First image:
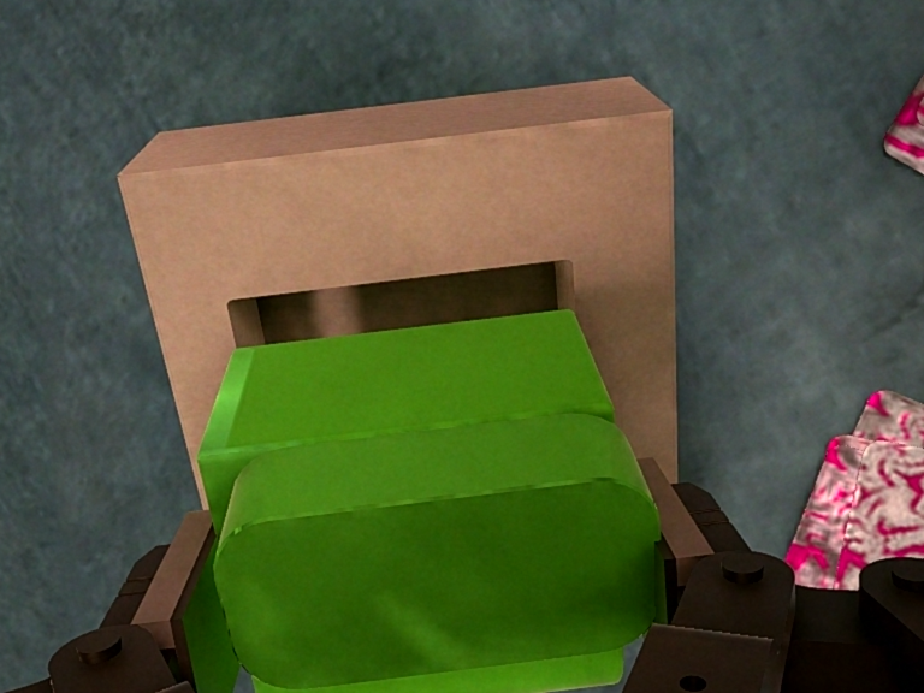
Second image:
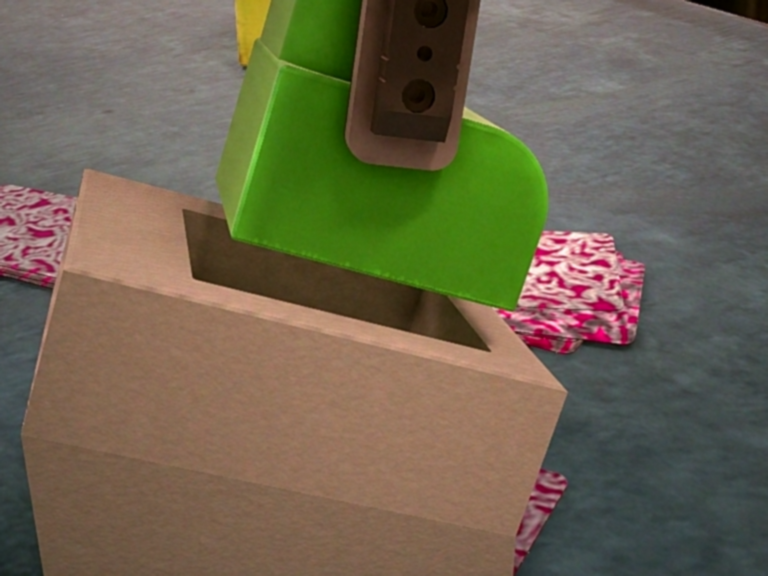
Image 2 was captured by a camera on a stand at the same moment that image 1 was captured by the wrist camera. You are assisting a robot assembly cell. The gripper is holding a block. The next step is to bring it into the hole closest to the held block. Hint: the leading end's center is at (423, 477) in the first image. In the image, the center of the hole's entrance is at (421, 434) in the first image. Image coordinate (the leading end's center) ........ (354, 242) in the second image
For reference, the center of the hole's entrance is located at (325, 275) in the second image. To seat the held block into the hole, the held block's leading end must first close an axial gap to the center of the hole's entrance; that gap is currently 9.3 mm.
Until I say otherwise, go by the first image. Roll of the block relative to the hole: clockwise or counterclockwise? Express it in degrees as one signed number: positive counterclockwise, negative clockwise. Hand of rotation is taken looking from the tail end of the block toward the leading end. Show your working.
Across its leading end, its midline runs from (264, 496) to (582, 458)
Matched to the hole, that would run from (264, 496) to (582, 457)
So it's rolled about 0°
Final answer: 0
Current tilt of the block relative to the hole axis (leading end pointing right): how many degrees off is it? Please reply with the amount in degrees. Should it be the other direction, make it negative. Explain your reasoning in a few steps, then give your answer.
Leading end at (423, 477)
50 mm back along its center line: (433, 663)
If it were straight, that would be at (432, 662)
The difference has a component of 0.6 px right
At about 6.91 px/mm, that's 0.6 / 6.91 = 0.1 mm
Its tail end leans asin(0.1 / 50) = 0° that way
Final answer: 0
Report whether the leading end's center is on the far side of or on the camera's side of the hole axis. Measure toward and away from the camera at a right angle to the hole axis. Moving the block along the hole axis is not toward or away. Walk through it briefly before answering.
The first image: leading end at (423, 477), hole at (421, 434)
The second image: leading end at (354, 242), hole at (325, 275)
Let g be the gap along the axis, d the offset away from the first image's camera, and s the offset to the right in the first image
s ≈ 0.1 mm
In the first image it looks 8.1 mm out along the axis: 0.5 g + 0.87 d = 8.1
In the second image it looks 9.2 mm out along the axis: 0.97 g + 0.03 d + 0.22 s = 9.2
Solving: g = 9.3 mm, d = 3.9 mm
Final answer: Far side
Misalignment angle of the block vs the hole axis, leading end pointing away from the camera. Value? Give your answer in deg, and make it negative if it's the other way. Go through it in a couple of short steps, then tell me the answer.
If it were straight, the block would be seen about 32° from end-on
It's seen about 33° from end-on
Its tail end leans 33 - 32 = 1° away from the camera, so its leading end points towards the camera
Final answer: -1
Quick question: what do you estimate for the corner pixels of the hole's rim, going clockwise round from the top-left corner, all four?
(225, 300), (572, 258), (590, 550), (289, 587)
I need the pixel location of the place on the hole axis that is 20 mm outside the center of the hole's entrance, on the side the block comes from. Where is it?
(423, 490)
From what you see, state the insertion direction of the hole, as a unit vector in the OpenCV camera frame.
[-0.06, -0.42, 0.91]
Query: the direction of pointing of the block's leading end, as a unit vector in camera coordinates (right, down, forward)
[-0.06, -0.42, 0.90]
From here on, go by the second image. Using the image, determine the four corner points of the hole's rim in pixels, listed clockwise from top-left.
(181, 208), (428, 272), (493, 353), (192, 279)
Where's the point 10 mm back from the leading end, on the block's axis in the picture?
(366, 201)
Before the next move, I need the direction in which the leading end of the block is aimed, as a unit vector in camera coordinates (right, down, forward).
[-0.30, 0.93, 0.22]
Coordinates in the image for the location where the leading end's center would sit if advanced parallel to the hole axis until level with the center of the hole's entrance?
(342, 279)
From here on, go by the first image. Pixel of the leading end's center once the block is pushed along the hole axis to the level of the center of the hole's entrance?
(422, 452)
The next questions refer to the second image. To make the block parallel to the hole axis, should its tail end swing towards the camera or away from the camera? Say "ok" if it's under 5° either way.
ok
